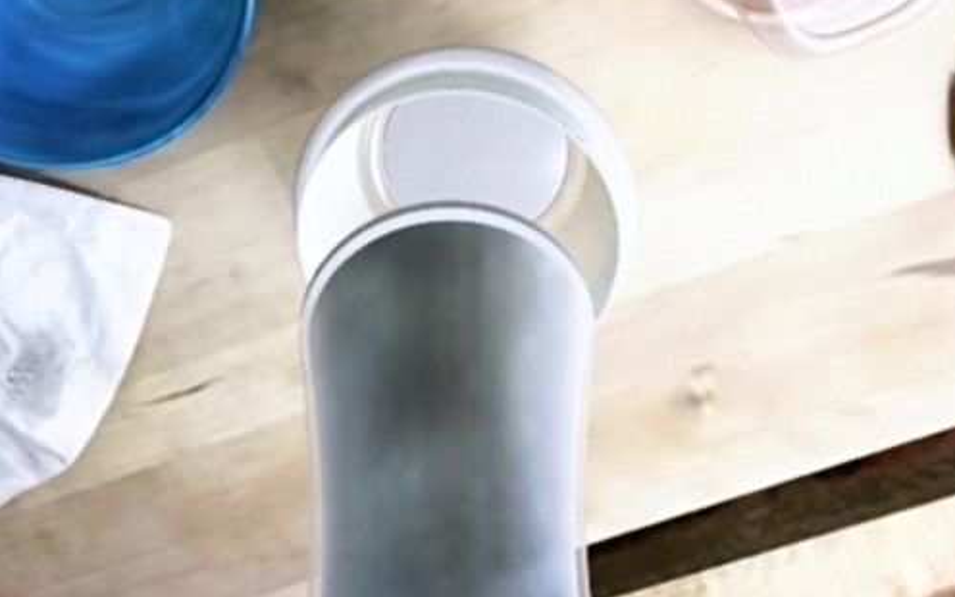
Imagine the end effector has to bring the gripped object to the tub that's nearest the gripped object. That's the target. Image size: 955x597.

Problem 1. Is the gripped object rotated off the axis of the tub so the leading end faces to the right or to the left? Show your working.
Leading end at (449, 330)
50 mm back along its center line: (450, 493)
If it were straight, that would be at (424, 482)
The difference has a component of 27.8 px to the right
At about 5.94 px/mm, that's 27.8 / 5.94 = 4.7 mm
Its back end leans asin(4.7 / 50) = 5° that way, so its leading end points to the left
Final answer: Left
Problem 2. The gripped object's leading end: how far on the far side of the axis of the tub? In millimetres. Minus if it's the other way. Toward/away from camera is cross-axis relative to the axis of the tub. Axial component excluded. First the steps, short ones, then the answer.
Leading end at (449, 330), tub at (459, 246)
Gap along the axis ≈ 50.5 mm
Pushed straight in, it lands at (465, 230)
Its miss has a component of 17.0 px nearer to the camera
Scale that way ≈ 3.5 px/mm
Offset = 17.0 / 3.5 = 4.9 mm
Final answer: -4.9
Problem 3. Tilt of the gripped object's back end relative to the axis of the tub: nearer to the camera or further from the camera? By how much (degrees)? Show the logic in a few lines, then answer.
Leading end at (449, 330)
50 mm back along its center line: (450, 493)
If it were straight, that would be at (424, 482)
The difference has a component of 8.0 px further from the camera
At about 4.91 px/mm, that's 8.0 / 4.91 = 1.6 mm
Its back end leans asin(1.6 / 50) = 2° that way, so its leading end points nearer to the camera
Final answer: Further, 2°
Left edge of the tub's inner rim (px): (299, 221)
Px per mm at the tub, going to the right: 3.9
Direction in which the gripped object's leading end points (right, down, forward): [-0.10, -0.38, 0.92]
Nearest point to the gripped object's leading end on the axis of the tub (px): (442, 349)
